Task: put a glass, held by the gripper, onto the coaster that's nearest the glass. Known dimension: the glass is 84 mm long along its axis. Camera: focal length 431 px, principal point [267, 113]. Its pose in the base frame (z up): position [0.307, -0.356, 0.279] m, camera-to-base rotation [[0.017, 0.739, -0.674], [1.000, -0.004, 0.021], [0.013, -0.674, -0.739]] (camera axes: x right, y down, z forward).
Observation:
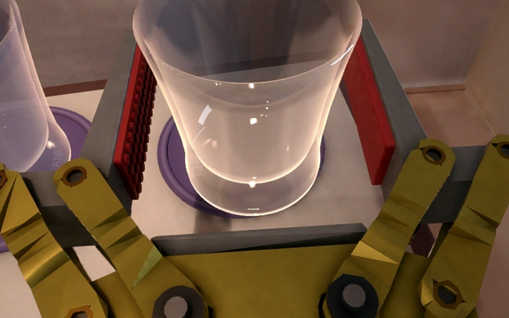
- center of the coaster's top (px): [241, 142]
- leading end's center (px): [252, 158]
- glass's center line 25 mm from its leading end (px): [251, 124]
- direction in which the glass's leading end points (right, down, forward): [-0.01, 0.67, 0.74]
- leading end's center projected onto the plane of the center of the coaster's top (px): [253, 175]
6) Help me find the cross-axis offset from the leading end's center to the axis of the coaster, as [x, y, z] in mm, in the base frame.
[-21.3, -6.3, 0.0]
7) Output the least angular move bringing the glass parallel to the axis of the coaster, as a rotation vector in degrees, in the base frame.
[0, 0, 0]
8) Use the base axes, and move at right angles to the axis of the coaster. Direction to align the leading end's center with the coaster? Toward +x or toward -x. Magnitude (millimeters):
-x, 21 mm
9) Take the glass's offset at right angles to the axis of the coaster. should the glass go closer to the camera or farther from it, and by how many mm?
farther from the camera, 22 mm
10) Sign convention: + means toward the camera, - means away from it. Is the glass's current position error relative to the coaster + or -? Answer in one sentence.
The error is +.
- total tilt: 0°
